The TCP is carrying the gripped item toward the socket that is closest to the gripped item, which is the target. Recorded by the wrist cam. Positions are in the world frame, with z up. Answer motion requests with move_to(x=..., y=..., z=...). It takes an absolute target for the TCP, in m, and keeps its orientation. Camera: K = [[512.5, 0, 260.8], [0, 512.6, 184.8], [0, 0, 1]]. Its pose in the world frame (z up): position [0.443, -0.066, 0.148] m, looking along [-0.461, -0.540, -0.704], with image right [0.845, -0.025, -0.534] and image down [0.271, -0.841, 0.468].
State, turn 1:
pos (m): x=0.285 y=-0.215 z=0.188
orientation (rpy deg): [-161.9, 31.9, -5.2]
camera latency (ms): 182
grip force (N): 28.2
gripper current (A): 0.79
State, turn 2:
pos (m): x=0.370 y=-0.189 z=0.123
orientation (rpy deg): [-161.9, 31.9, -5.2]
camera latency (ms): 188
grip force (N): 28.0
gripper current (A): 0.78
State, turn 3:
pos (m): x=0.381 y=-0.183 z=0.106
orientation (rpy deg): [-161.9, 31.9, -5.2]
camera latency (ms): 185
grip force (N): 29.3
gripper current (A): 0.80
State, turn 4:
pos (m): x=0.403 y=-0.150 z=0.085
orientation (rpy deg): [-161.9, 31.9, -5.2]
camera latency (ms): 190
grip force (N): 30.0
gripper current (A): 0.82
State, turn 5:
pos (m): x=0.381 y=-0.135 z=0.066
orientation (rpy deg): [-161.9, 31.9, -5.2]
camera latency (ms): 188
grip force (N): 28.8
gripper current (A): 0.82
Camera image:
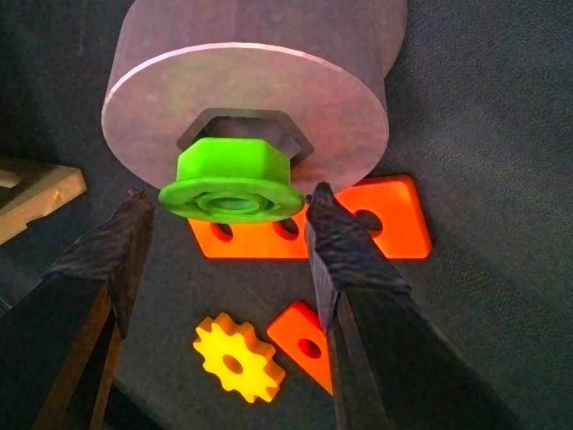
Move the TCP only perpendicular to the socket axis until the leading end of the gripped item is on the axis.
move_to(x=0.383, y=-0.137, z=0.064)
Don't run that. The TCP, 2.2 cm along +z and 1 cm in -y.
move_to(x=0.381, y=-0.145, z=0.088)
